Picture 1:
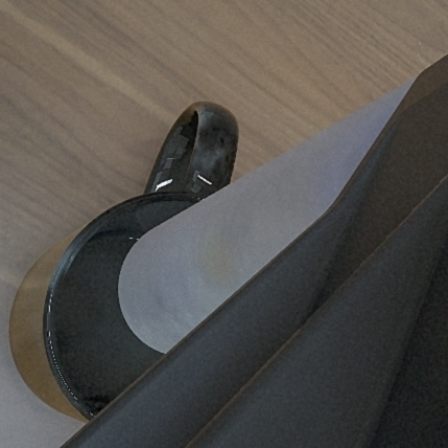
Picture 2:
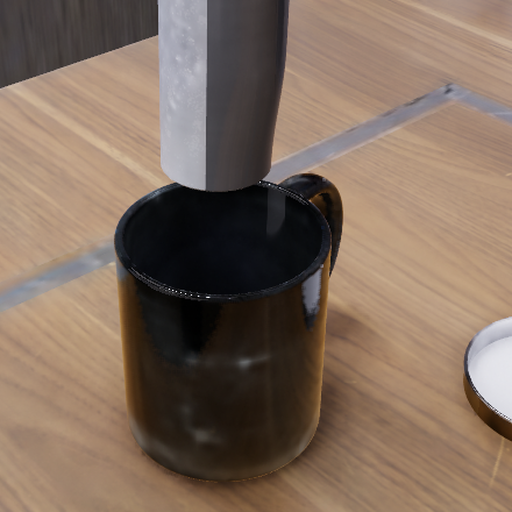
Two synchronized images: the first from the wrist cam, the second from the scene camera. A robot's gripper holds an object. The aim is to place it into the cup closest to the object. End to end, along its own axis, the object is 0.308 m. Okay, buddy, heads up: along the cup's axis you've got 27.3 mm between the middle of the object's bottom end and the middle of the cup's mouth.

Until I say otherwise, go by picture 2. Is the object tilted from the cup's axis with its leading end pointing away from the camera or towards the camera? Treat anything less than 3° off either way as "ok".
ok

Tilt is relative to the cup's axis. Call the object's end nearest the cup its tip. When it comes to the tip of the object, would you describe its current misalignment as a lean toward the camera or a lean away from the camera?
Toward

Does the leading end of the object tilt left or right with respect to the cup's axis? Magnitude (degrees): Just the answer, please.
Left, 1°

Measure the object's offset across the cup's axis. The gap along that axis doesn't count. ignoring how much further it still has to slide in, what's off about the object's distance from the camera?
it's too far

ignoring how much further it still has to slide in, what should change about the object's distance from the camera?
make it closer

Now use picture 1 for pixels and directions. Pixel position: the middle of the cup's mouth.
[179, 312]

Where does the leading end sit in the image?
[187, 286]

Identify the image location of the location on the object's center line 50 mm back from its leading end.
[244, 269]

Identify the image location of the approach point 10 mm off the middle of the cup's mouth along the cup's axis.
[187, 311]

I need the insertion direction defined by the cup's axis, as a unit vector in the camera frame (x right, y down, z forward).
[-0.54, 0.22, 0.81]

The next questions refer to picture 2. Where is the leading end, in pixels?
[216, 165]

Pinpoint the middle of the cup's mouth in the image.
[223, 231]

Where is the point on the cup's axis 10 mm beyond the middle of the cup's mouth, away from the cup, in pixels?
[223, 211]

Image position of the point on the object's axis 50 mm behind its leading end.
[218, 53]

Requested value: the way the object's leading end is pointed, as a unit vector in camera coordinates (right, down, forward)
[-0.04, 0.84, 0.55]

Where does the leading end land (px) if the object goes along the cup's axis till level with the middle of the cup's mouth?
[216, 219]

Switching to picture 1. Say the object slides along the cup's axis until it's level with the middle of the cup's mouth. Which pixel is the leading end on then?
[164, 291]
